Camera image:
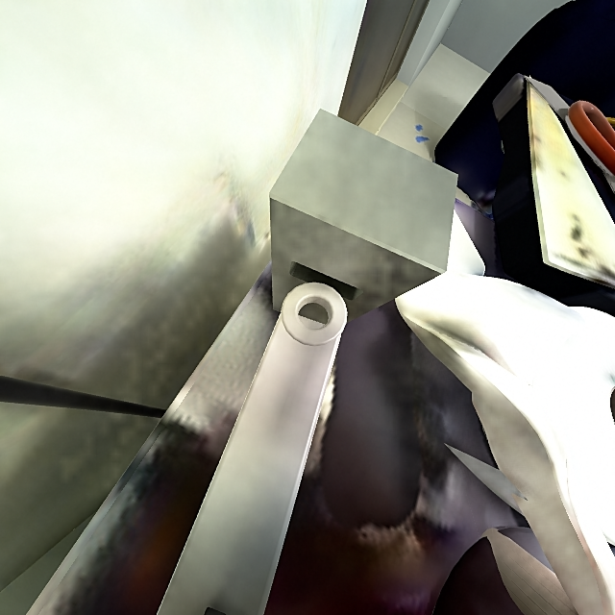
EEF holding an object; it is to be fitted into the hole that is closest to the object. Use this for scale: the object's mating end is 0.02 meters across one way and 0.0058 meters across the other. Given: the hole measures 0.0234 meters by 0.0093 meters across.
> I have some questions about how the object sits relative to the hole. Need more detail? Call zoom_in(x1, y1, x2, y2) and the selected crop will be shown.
zoom_in(110, 200, 480, 570)
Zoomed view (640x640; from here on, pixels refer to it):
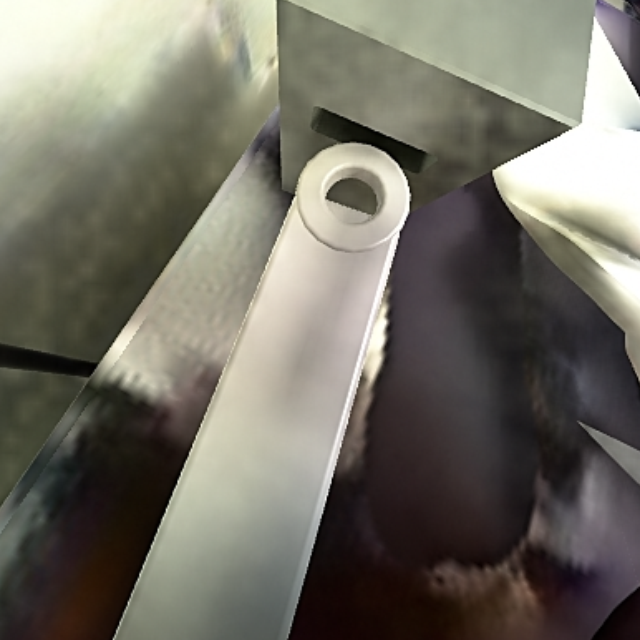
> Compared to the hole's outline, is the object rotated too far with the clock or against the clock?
against
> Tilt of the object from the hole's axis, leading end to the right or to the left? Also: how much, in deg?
Left, 1 degree
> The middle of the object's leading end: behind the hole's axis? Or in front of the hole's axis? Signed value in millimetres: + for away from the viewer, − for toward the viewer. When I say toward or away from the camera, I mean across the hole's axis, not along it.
2
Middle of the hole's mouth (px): (370, 142)
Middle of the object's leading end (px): (369, 150)
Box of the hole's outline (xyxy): [309, 104, 440, 174]
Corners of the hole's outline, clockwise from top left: (313, 104), (440, 158), (418, 174), (309, 129)
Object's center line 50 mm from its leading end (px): (261, 459)
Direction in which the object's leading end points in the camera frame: [0.33, -0.89, 0.32]
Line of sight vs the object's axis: 63 degrees
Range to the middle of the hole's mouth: 5.8 cm
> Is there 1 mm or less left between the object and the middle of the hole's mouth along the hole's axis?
Yes
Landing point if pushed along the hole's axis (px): (369, 148)
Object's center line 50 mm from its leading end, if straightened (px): (255, 456)
